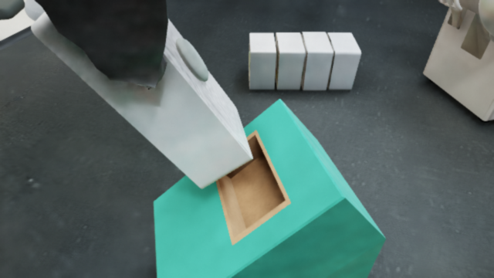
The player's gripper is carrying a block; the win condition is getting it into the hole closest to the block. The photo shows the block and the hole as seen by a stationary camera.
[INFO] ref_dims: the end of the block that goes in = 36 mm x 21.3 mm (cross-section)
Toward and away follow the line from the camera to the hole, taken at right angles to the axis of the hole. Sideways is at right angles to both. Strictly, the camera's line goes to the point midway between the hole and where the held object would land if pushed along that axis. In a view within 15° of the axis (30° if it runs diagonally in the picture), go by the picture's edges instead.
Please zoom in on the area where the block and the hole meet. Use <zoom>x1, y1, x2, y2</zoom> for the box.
<zoom>100, 8, 370, 278</zoom>
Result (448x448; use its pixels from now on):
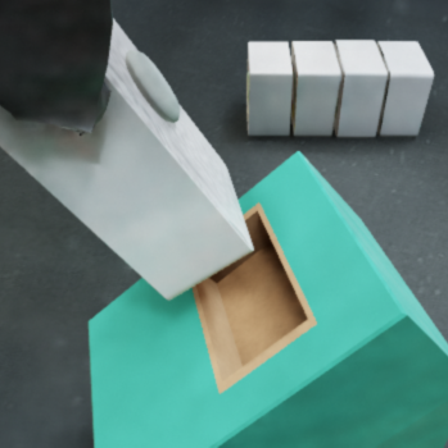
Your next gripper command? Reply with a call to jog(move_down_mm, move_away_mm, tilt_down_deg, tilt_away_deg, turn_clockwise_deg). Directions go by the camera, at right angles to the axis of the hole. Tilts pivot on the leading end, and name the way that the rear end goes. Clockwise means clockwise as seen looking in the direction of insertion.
jog(5.0, -14.3, 8, 1, -2)
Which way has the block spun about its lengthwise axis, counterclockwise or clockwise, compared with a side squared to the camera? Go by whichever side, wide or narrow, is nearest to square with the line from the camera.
Clockwise
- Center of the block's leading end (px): (201, 229)
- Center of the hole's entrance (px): (241, 288)
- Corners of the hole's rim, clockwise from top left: (190, 264), (257, 210), (308, 319), (222, 381)
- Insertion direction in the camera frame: [0.60, 0.54, 0.59]
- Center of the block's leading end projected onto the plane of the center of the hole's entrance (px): (224, 247)
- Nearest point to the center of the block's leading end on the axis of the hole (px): (217, 269)
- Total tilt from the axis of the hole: 8°
